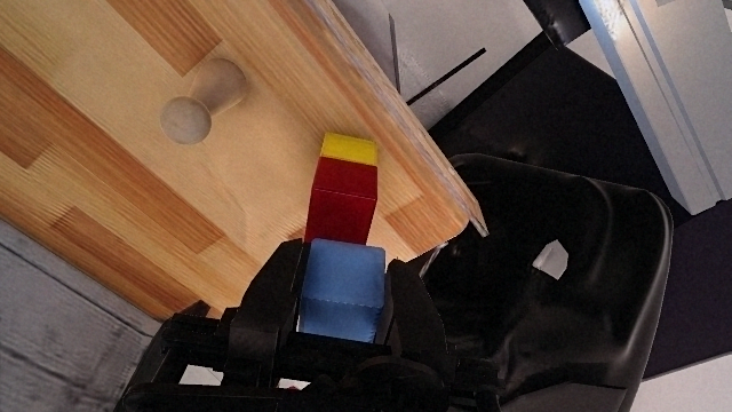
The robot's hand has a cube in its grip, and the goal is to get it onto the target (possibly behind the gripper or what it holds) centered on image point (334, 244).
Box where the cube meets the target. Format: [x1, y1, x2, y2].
[220, 130, 480, 390]
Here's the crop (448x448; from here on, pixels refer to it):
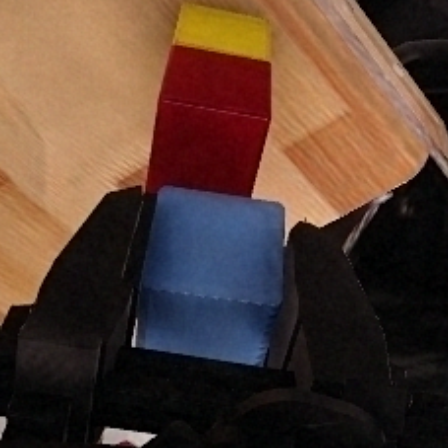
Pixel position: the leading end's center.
[215, 232]
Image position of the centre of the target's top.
[197, 196]
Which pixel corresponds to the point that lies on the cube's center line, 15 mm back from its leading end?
[209, 282]
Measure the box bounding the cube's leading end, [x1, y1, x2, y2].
[152, 184, 285, 275]
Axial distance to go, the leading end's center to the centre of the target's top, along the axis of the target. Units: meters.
0.0220 m
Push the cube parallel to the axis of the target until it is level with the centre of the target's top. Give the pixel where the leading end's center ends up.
[220, 177]
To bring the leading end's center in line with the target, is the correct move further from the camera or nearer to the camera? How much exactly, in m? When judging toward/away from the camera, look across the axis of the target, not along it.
0.0076 m further
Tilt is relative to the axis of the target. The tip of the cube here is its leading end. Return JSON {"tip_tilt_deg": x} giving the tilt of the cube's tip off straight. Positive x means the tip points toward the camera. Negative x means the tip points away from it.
{"tip_tilt_deg": 7.7}
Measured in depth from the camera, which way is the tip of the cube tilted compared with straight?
Toward the camera
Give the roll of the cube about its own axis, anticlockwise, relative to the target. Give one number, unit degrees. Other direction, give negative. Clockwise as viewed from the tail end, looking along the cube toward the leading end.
2.1
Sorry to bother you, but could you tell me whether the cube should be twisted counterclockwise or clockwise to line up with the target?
Clockwise
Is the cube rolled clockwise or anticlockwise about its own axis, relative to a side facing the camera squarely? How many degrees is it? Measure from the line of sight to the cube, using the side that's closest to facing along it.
2.5 degrees clockwise
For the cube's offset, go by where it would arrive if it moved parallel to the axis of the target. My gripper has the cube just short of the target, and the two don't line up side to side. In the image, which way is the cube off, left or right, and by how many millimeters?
Right, 5.7 mm
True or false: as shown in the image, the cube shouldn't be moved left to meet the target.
False
